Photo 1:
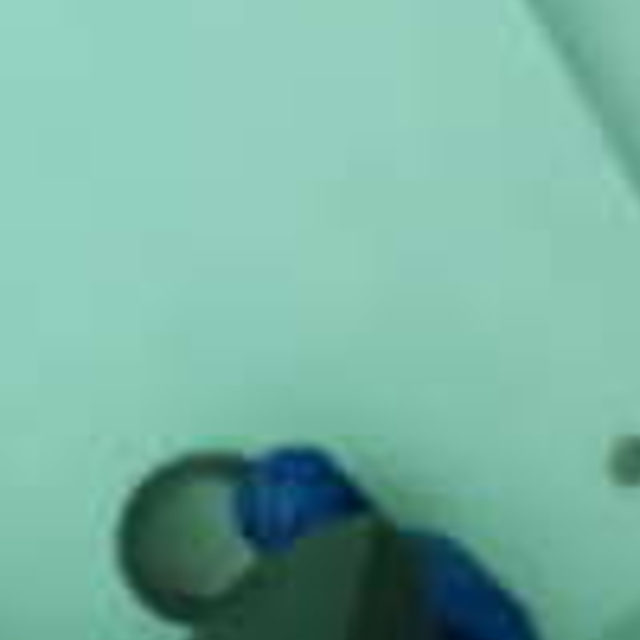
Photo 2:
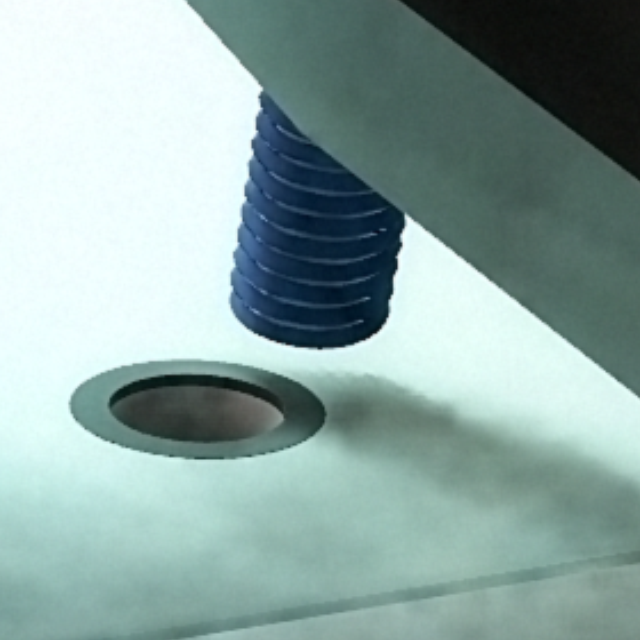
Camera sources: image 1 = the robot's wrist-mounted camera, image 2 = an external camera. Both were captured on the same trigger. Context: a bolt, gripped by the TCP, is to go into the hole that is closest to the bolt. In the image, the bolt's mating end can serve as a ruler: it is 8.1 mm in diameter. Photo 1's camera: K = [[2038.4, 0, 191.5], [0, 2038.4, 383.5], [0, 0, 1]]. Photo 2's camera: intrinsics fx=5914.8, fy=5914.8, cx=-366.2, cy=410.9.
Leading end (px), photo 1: (287, 496)
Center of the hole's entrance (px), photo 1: (206, 540)
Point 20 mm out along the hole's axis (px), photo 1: (259, 619)
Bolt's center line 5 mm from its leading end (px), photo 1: (309, 524)
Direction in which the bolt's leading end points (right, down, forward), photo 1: [-0.26, -0.32, 0.91]
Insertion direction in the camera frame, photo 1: [-0.15, -0.17, 0.97]
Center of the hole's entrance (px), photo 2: (197, 408)
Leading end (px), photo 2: (307, 307)
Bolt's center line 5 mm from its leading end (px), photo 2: (322, 221)
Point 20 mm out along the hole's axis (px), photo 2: (215, 28)
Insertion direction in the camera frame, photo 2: [-0.01, 0.92, 0.39]
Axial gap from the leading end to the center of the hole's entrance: 4.3 mm
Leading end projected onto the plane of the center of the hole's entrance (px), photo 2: (303, 385)
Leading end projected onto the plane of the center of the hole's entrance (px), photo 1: (275, 482)

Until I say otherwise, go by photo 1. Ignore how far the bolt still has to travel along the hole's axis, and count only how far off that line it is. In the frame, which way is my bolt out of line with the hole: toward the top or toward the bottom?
top

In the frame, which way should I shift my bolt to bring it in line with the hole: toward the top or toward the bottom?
bottom

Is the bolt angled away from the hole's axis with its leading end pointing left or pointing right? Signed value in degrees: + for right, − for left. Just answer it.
-6

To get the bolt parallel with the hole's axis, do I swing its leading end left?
No

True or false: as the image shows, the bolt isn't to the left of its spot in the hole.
True

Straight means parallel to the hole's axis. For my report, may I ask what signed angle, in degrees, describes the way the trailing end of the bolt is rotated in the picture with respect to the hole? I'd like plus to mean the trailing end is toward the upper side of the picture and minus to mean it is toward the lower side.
-9°

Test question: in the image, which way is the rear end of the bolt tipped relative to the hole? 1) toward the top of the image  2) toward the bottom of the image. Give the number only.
2

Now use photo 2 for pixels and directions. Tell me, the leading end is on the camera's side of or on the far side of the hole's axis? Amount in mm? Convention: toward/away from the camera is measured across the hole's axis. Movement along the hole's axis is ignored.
Far side, 3.6 mm
